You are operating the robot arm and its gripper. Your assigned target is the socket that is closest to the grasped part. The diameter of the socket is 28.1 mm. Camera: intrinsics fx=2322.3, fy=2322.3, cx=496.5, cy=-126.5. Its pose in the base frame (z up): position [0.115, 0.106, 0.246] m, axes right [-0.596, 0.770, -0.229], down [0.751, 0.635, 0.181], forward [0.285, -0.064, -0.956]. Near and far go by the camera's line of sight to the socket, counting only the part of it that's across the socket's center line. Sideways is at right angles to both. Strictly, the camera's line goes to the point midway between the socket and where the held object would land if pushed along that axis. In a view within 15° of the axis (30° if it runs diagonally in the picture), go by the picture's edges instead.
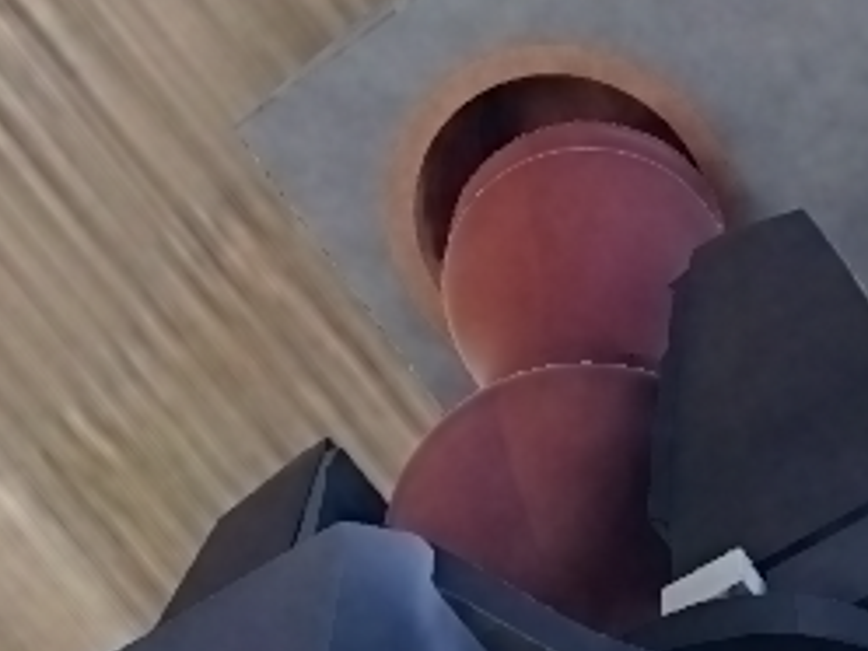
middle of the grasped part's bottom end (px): (587, 242)
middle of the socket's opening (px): (561, 221)
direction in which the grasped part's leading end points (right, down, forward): [0.03, -0.33, 0.94]
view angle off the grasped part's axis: 28 degrees
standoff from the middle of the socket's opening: 4.4 mm
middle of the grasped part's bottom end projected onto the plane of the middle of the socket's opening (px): (596, 226)
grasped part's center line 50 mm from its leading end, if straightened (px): (449, 481)
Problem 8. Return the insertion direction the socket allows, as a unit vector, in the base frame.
[0.00, 0.00, -1.00]
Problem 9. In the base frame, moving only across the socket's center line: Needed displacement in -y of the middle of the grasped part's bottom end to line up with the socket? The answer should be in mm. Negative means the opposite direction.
+2.7
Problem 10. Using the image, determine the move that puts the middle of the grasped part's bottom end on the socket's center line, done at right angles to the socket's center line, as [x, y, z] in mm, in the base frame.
[1.9, -2.7, 0.0]
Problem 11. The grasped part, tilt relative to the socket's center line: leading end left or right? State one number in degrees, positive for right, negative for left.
-14
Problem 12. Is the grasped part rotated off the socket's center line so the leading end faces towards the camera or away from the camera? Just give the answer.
towards
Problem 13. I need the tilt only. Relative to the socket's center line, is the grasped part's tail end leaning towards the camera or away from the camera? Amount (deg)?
away, 2 degrees
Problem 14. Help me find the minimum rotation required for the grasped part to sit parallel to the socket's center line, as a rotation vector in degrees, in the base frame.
[14, 0, 0]
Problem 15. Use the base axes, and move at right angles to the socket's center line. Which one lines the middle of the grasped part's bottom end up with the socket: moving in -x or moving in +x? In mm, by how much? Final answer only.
+x, 1.9 mm
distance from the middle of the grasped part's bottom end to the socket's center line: 3.3 mm
